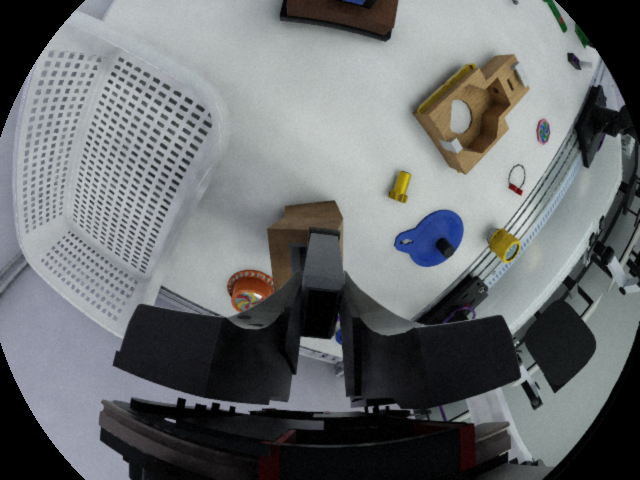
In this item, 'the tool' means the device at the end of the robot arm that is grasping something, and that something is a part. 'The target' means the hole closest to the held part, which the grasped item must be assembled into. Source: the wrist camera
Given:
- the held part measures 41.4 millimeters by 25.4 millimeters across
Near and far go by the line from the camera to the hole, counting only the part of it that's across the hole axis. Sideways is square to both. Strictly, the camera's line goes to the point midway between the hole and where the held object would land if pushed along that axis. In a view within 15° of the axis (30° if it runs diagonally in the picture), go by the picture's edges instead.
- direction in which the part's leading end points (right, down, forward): [0.02, -0.32, 0.95]

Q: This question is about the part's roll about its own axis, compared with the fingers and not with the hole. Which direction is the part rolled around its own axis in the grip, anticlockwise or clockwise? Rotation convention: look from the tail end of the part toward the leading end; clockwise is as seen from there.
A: clockwise

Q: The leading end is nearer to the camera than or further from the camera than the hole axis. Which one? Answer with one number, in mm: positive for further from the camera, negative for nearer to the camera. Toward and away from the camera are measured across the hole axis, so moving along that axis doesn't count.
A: -27.1

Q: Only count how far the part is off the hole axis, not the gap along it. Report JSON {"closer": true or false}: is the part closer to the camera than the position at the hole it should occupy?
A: {"closer": true}
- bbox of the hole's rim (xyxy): [291, 246, 324, 292]
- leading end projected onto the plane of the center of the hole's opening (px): (323, 248)
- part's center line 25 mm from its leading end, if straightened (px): (314, 264)

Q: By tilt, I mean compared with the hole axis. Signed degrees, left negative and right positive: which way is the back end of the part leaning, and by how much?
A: +10°

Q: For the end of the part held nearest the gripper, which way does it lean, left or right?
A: right

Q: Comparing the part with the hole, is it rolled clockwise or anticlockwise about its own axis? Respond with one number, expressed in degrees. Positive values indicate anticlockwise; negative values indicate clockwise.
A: -8

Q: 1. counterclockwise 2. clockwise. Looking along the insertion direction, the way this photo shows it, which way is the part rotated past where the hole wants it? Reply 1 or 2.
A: 2
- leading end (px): (321, 251)
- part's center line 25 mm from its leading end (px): (321, 264)
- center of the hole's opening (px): (308, 270)

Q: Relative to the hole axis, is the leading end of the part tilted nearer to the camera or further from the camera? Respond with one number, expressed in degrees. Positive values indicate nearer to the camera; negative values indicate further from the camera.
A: -6

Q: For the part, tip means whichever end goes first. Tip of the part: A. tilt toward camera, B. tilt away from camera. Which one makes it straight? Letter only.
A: A
